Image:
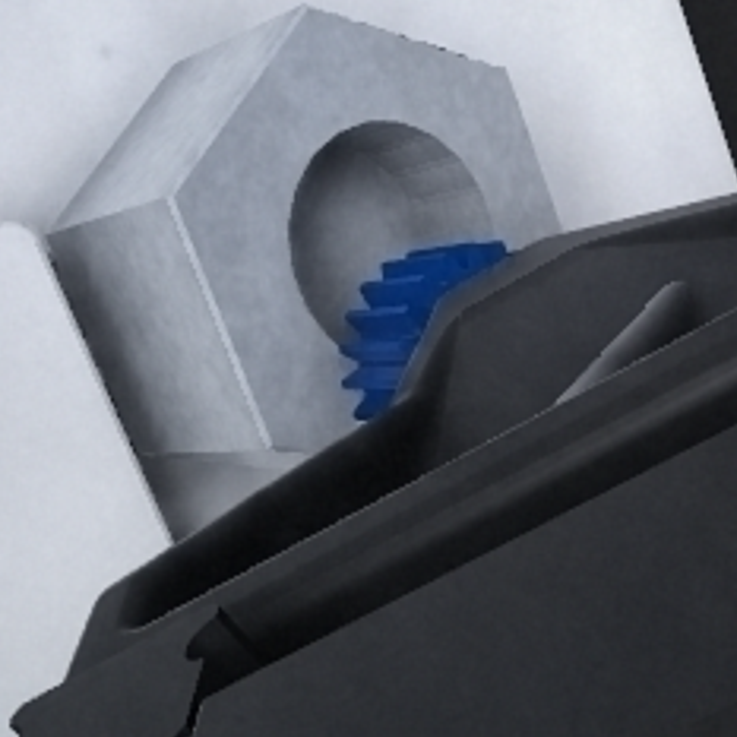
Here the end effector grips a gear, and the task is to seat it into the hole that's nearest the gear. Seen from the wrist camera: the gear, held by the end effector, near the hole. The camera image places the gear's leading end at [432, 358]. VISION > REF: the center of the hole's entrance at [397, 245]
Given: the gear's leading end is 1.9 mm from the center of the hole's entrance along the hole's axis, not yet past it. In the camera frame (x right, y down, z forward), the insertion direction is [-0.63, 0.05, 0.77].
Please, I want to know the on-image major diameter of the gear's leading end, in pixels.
217 px

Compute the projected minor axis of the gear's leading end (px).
178 px

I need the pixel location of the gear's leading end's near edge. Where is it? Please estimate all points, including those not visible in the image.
[340, 375]

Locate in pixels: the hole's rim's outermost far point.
[494, 233]

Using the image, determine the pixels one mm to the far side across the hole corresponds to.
8.0

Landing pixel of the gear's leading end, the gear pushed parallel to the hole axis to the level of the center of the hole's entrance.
[421, 359]

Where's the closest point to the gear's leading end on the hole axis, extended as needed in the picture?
[408, 243]

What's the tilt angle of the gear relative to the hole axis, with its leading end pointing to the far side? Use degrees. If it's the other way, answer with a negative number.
1

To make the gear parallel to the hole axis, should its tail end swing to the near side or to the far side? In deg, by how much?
far side, 1°

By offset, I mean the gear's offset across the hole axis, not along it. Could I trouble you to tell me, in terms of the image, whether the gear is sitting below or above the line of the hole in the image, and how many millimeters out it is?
Below, 12 mm

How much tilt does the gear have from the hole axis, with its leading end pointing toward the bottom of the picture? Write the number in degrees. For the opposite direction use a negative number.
-2

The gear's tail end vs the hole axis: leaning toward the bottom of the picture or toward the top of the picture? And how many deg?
down, 2°

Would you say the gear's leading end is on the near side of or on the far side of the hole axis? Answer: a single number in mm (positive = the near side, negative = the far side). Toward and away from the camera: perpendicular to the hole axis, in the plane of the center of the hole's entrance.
-1
